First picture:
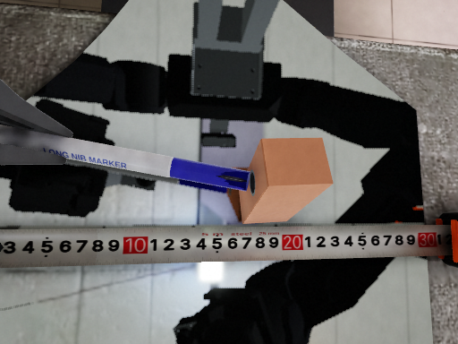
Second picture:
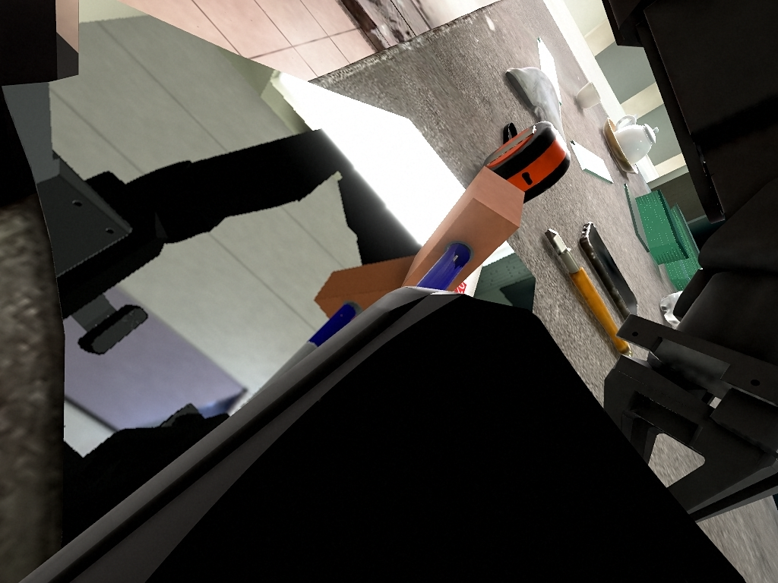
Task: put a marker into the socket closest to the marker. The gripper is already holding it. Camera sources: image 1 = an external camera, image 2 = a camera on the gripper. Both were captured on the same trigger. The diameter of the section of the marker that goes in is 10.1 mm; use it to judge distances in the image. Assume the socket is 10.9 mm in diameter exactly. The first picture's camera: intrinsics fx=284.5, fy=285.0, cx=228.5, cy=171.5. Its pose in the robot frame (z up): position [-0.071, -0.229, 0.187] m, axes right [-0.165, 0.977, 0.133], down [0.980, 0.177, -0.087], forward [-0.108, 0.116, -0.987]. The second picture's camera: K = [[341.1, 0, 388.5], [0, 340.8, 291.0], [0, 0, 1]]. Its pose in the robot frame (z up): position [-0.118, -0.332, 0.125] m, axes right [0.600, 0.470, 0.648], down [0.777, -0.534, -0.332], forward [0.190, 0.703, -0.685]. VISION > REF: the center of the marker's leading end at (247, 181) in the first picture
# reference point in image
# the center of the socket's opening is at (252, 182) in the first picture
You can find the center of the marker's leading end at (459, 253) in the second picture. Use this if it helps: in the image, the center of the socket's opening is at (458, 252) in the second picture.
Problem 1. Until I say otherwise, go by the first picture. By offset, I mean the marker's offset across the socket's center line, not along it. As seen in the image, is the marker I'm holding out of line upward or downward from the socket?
upward
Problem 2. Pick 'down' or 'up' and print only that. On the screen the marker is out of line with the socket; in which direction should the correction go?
down
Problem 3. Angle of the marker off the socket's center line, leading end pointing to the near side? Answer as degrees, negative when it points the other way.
+5
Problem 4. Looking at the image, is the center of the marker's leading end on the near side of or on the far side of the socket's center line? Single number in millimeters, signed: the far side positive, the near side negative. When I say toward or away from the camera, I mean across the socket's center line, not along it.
-1
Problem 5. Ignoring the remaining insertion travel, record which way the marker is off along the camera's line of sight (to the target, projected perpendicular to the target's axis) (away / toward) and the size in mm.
Toward, 1 mm
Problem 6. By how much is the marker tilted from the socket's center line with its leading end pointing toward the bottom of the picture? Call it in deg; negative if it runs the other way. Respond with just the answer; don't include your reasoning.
+13
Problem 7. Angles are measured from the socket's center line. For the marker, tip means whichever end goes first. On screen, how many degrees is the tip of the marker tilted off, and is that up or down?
13°, down
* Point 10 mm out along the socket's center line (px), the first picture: (232, 183)
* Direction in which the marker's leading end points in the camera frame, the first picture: [0.98, 0.18, 0.04]
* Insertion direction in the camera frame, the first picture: [0.99, -0.03, 0.14]
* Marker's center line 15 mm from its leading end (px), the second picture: (445, 271)
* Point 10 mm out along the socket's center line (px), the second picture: (454, 267)
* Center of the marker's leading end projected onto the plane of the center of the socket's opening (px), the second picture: (460, 250)
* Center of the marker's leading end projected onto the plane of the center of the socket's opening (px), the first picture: (252, 181)
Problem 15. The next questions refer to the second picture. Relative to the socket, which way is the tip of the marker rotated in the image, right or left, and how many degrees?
Right, 13 degrees
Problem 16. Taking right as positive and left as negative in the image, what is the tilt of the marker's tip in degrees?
13°
